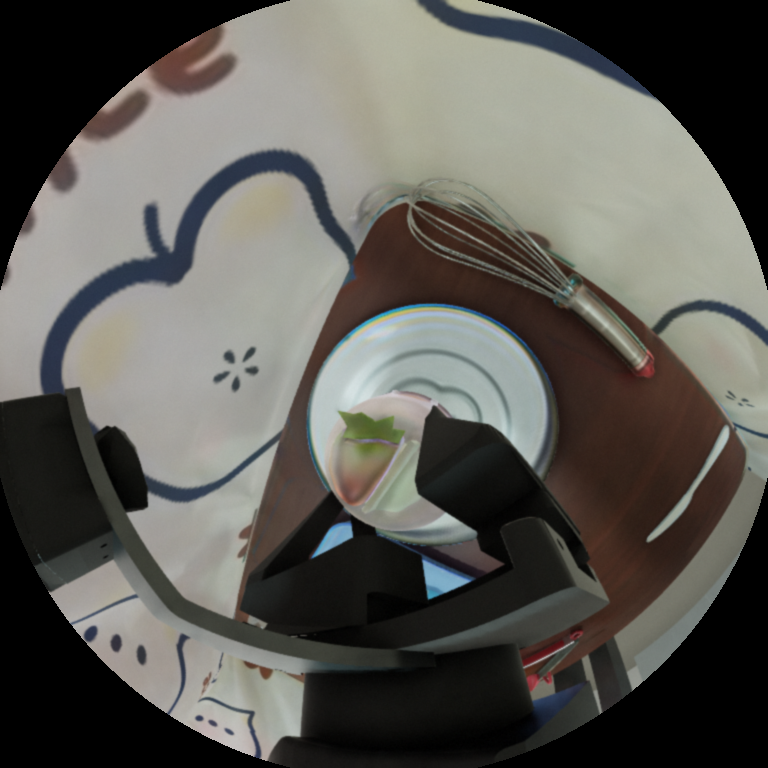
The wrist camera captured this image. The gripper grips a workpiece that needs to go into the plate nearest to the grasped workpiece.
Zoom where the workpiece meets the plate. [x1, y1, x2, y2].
[170, 220, 600, 650]
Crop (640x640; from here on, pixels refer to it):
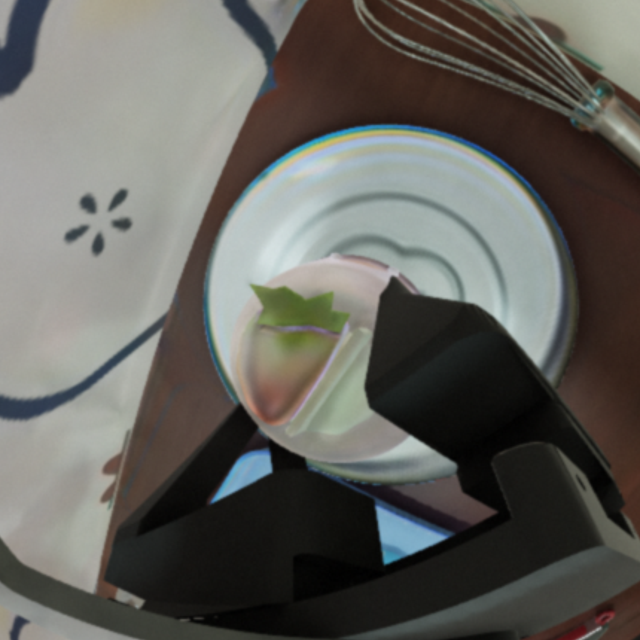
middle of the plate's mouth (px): [384, 331]
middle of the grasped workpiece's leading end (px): [347, 342]
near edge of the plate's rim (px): [446, 138]
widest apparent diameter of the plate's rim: 367 px
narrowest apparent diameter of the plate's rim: 352 px
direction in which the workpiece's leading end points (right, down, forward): [0.28, -0.09, 0.96]
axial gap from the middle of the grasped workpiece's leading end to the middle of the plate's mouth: 5.2 cm
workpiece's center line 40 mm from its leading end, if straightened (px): [323, 391]
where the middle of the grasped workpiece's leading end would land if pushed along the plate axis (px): [365, 304]
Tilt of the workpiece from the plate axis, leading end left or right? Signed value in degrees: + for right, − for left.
3
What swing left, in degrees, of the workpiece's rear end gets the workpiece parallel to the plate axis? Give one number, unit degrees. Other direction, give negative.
-3
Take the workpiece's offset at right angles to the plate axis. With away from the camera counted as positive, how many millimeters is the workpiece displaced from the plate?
-11 mm
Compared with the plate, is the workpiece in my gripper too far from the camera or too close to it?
It's too close to the camera.
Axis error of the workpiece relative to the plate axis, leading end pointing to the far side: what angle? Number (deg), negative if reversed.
1
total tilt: 3°
